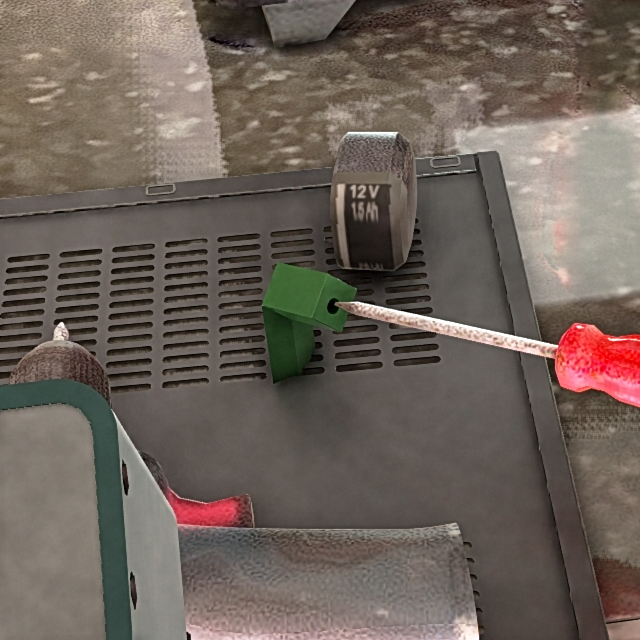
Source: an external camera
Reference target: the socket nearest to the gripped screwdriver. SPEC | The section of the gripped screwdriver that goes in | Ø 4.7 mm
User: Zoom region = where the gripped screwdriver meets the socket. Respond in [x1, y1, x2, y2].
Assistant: [300, 250, 410, 360]
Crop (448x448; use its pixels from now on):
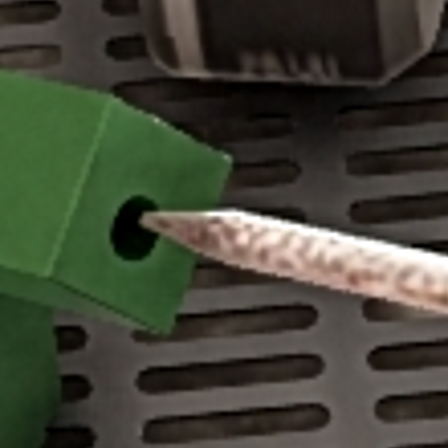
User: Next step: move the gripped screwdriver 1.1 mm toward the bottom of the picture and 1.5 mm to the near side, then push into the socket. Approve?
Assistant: Not yet. That move goes the wrong way. Tilt the gripped screwdriver's tail end 19° to the near side, pivoting on its leading end. Move the gripped screwdriver 1.1 mm toward the bottom of the picture and 1.5 mm to the far side. Then push it straight in.
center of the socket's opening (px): (135, 229)
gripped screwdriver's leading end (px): (143, 218)
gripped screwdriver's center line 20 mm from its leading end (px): (338, 261)
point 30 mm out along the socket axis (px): (372, 288)
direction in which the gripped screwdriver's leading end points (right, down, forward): [-0.89, -0.20, 0.42]
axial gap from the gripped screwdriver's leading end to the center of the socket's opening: 2.0 mm
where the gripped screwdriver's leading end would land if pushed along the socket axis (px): (128, 215)
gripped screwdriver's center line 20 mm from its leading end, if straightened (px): (300, 257)
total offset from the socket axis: 1.9 mm
